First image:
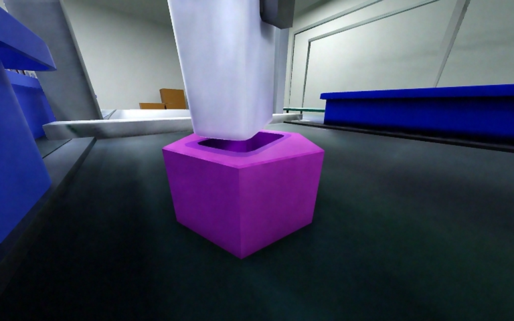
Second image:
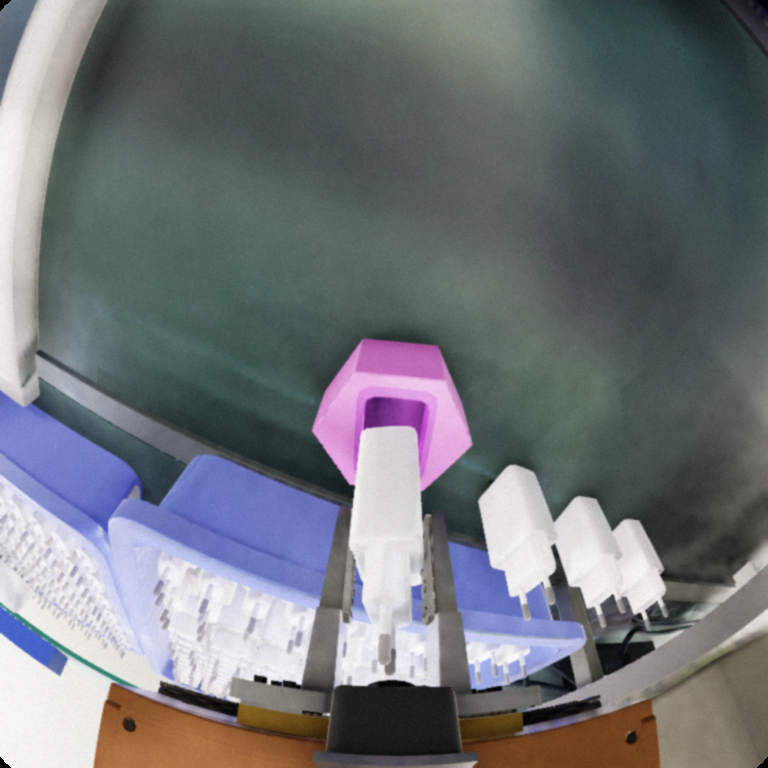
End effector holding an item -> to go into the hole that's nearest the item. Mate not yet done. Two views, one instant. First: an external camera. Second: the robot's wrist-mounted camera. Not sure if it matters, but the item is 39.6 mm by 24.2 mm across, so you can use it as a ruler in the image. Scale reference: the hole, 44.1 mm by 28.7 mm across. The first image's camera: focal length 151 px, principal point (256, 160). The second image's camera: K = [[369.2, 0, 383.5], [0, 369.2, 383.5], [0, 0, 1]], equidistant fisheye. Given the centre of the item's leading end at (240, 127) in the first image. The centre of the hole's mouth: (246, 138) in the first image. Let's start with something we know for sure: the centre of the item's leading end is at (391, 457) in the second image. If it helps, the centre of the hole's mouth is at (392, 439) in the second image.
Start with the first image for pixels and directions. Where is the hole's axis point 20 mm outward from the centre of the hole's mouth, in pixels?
(246, 96)
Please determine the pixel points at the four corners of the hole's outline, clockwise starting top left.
(191, 143), (246, 130), (287, 134), (246, 154)
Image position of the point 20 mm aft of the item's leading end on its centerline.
(236, 78)
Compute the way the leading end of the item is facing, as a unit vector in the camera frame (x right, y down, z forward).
[0.01, 0.90, 0.44]
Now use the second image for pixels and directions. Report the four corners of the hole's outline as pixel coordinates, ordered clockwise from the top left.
(364, 394), (431, 401), (417, 476), (359, 471)
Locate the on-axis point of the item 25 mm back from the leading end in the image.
(390, 501)
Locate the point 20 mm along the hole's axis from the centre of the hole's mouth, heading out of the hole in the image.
(391, 468)
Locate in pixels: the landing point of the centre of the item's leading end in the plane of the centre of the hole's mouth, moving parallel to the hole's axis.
(392, 448)
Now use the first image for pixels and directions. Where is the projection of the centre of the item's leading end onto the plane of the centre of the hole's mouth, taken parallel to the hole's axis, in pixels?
(240, 140)
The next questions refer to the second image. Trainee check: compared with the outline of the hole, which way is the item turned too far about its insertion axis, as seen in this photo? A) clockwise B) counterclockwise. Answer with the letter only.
B
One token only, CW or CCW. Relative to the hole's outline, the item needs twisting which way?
CW
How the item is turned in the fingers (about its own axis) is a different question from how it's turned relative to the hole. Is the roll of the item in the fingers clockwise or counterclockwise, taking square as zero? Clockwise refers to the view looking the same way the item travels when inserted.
counterclockwise
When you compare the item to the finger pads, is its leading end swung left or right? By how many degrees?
0°
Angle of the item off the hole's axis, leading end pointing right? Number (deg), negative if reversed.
-1
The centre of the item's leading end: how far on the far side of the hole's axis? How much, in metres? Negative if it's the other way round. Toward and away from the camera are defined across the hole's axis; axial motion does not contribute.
0.0057
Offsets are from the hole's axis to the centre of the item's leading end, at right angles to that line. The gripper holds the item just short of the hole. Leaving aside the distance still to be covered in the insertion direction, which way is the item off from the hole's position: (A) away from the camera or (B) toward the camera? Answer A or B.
A
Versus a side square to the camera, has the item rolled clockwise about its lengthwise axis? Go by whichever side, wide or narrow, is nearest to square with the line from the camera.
no
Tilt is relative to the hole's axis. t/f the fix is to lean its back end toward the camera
true
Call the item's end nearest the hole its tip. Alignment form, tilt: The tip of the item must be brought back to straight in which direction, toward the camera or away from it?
The tip must be brought back 6° away from the camera.
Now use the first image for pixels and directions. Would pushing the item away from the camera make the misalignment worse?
No
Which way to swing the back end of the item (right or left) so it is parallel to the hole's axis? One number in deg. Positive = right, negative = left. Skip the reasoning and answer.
2
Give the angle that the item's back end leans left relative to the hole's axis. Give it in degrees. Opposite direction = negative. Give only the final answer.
2
